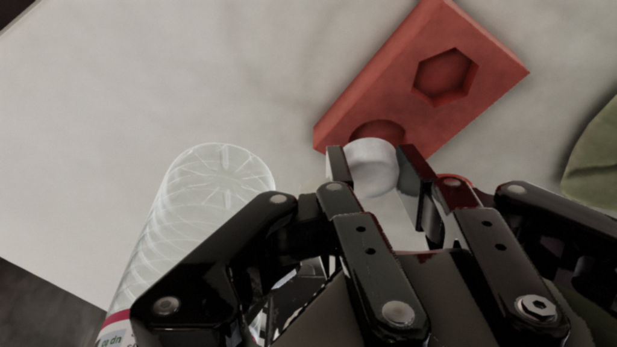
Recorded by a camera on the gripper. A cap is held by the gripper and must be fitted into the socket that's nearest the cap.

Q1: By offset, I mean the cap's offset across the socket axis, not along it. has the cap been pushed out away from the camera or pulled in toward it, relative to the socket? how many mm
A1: pulled in toward the camera, 4.4 mm

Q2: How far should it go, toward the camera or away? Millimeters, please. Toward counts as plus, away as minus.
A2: -4.4 mm

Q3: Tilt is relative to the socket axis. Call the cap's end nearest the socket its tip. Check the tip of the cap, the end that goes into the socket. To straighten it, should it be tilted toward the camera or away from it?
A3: Away from it

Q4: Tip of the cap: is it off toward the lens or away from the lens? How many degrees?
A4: Toward the lens, 4°

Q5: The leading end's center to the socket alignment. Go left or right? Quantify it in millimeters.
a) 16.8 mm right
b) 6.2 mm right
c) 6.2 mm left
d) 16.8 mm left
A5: b

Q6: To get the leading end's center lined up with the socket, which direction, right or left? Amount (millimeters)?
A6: 6.2 mm right
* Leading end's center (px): (366, 159)
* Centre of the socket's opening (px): (377, 143)
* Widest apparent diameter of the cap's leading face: 61 px
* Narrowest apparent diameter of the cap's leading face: 41 px
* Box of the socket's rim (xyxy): [348, 119, 407, 165]
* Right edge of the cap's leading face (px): (396, 154)
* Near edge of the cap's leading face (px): (362, 138)
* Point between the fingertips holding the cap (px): (367, 164)
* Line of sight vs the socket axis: 40°
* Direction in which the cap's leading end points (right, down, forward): [-0.01, -0.74, 0.67]
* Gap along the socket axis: 15.3 mm
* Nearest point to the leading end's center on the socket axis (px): (381, 164)
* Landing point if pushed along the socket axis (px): (363, 138)
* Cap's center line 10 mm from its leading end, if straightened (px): (368, 174)
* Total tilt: 4°
